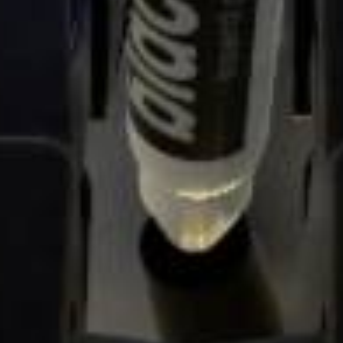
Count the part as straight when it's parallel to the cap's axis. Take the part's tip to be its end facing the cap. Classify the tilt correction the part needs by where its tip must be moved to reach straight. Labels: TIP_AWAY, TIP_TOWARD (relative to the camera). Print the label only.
TIP_TOWARD

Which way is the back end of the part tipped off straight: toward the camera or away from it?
The back end is tipped toward the camera.

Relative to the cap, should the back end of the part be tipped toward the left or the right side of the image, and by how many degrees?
Toward the left side, 10 degrees

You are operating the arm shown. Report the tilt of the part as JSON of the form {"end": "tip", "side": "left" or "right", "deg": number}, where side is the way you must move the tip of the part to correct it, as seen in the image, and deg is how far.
{"end": "tip", "side": "right", "deg": 10}

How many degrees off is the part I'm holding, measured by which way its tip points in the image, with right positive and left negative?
-10°

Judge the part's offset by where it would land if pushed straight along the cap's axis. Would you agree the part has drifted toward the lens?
No

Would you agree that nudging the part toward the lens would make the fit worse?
No
